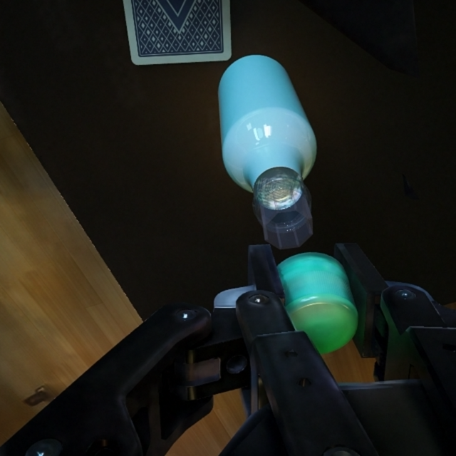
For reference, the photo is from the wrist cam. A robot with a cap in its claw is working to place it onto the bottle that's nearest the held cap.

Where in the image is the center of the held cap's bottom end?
(307, 282)

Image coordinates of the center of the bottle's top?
(288, 229)

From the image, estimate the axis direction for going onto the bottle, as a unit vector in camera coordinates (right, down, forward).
[-0.04, -0.57, 0.82]

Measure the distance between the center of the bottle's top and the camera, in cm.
19.8 cm

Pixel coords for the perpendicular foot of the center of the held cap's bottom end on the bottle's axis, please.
(304, 295)

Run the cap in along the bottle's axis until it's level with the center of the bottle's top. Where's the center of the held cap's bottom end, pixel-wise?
(290, 217)

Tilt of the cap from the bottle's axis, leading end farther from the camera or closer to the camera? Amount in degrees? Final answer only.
0°

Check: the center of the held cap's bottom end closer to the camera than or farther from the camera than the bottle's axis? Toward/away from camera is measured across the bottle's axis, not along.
closer

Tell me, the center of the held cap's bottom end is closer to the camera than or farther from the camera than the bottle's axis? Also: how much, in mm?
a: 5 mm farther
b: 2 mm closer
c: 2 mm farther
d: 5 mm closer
d
